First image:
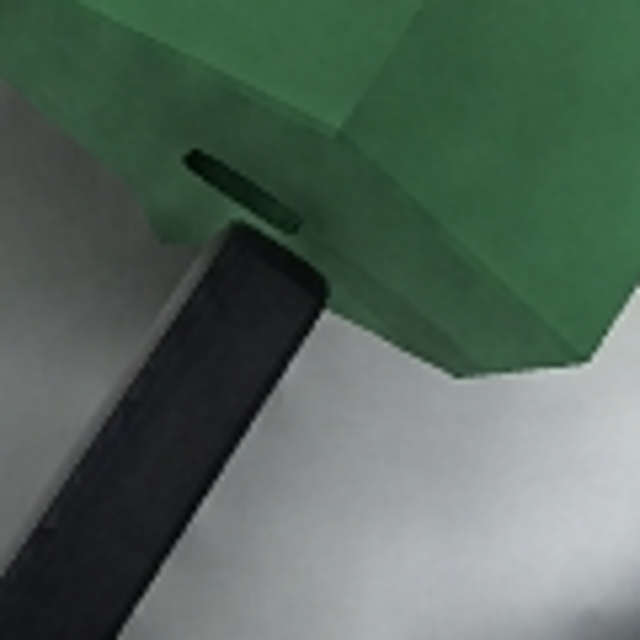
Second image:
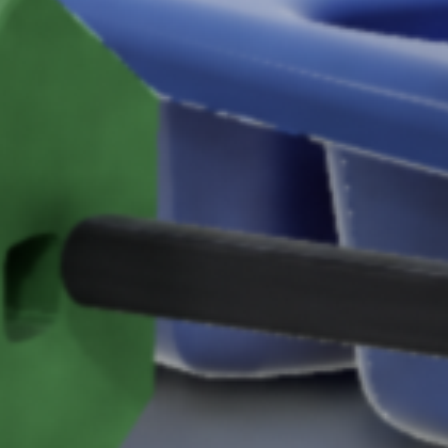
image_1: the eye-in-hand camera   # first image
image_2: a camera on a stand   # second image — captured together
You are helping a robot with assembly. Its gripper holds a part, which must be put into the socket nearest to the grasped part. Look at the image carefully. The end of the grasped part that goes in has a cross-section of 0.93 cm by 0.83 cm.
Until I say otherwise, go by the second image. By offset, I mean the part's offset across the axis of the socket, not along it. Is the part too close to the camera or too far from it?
Too far
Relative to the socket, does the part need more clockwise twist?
No.
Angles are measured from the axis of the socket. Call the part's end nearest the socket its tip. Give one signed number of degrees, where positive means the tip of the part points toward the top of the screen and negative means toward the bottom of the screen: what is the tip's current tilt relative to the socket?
2
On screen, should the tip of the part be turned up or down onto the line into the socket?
down
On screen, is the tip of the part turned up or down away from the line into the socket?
up
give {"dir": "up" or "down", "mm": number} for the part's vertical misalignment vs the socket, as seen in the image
{"dir": "up", "mm": 3}
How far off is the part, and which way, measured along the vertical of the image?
3 mm toward the top
